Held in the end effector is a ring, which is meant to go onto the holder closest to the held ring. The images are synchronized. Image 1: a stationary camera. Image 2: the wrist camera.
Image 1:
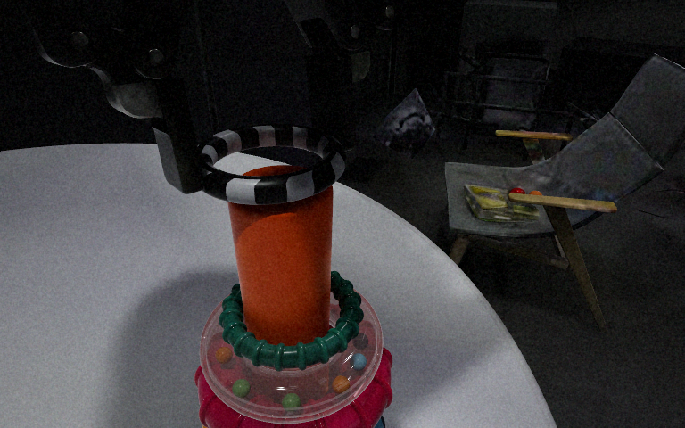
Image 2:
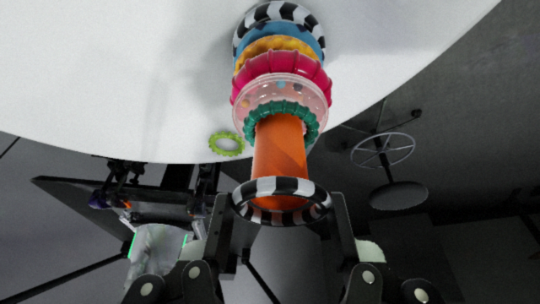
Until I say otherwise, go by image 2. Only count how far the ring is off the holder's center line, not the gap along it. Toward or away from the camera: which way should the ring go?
Away from the camera
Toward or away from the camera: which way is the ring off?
Toward the camera
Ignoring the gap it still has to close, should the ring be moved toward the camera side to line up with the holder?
No
